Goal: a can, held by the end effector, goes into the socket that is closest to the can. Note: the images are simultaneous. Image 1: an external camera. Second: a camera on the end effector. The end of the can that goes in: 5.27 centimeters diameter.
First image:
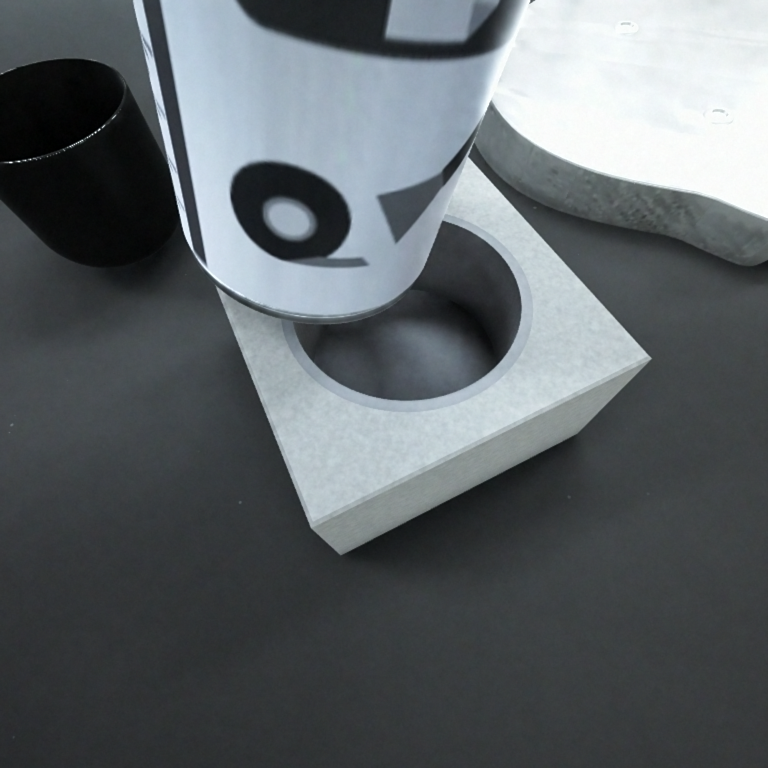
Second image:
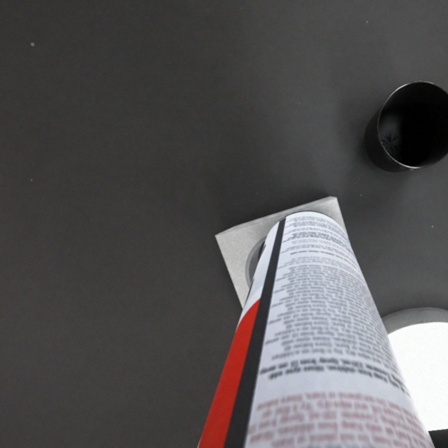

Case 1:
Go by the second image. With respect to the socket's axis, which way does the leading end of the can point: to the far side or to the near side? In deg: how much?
Near side, 14.2°
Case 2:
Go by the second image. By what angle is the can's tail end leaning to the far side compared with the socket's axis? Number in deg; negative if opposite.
14.2
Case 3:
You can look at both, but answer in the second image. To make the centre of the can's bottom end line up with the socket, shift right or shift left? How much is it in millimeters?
Left, 10.2 mm
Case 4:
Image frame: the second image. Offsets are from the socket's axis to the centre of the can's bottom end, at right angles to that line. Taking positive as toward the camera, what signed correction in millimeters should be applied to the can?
-21.0 mm
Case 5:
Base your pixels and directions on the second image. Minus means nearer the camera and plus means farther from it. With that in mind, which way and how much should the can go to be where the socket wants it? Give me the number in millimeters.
+21.0 mm
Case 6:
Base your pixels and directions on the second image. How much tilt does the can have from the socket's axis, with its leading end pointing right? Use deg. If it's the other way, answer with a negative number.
-3.2
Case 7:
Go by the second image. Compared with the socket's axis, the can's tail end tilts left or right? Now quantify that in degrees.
Right, 3.2°
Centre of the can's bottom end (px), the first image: (311, 234)
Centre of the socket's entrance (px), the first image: (405, 297)
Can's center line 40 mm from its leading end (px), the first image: (331, 23)
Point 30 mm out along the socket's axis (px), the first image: (407, 188)
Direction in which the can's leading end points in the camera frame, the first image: [-0.21, 0.50, 0.84]
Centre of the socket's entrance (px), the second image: (288, 272)
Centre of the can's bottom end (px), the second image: (307, 248)
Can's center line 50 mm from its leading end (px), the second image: (309, 302)
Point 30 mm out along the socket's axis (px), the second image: (283, 290)
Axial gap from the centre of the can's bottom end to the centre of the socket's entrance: 10.5 mm
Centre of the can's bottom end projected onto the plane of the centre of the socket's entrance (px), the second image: (307, 244)
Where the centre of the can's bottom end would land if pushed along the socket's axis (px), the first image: (319, 266)
